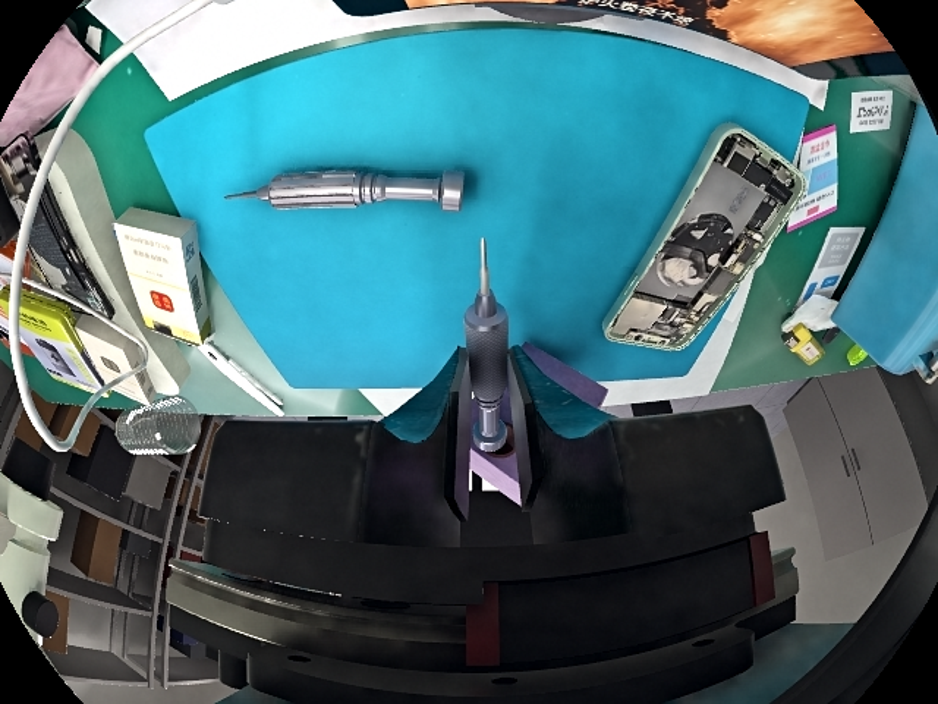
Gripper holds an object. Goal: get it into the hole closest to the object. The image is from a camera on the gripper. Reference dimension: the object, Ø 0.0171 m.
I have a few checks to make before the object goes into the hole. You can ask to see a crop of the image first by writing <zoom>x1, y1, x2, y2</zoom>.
<zoom>410, 350, 560, 500</zoom>
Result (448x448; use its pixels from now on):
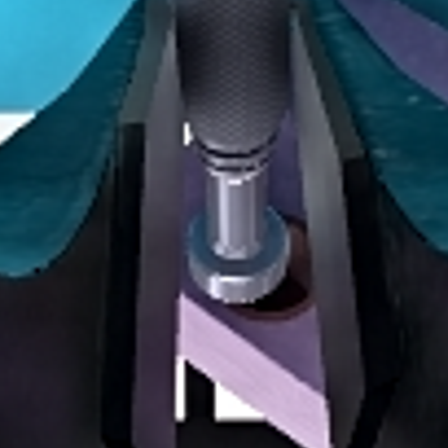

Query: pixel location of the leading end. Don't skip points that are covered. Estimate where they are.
(238, 262)

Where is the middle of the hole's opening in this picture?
(269, 265)

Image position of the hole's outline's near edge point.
(269, 312)

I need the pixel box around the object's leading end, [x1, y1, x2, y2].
[189, 221, 287, 304]

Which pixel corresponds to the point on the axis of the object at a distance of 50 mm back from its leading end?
(233, 76)

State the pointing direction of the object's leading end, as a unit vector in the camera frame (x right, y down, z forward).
[0.06, 0.70, 0.71]

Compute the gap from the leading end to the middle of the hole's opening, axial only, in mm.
2 mm

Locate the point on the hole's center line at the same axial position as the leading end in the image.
(270, 260)

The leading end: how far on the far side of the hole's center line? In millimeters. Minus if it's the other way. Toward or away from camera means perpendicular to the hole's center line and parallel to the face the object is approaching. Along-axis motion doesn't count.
0

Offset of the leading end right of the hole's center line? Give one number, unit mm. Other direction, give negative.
-6

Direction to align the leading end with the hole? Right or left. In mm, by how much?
Right, 6 mm

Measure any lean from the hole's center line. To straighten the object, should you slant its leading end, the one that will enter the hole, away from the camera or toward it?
away

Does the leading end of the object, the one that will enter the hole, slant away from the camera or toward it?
toward
